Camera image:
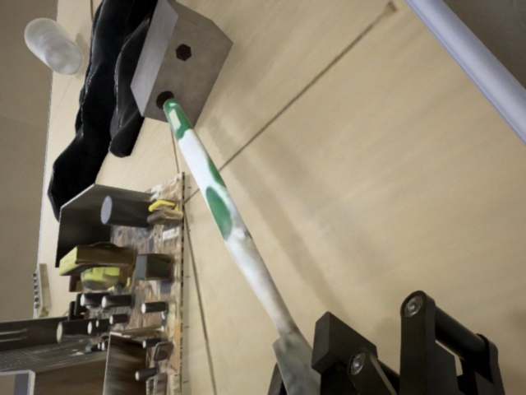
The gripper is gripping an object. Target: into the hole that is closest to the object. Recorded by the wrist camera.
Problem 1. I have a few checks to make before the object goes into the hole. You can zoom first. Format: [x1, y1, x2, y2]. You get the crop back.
[120, 60, 220, 160]
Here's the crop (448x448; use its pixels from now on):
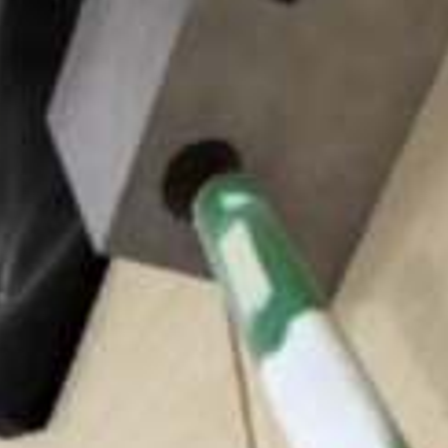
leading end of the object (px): [226, 206]
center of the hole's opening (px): [201, 180]
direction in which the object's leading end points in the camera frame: [-0.43, -0.66, 0.61]

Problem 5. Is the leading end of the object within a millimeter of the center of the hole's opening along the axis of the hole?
no
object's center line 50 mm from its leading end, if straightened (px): [329, 414]
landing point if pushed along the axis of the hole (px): [216, 185]

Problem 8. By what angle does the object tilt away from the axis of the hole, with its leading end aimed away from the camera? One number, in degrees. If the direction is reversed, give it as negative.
2

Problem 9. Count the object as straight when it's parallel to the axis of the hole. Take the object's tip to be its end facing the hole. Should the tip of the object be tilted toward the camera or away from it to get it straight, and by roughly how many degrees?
Toward the camera, 2°

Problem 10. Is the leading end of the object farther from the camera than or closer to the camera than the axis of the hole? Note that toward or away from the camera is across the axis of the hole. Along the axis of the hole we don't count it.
farther
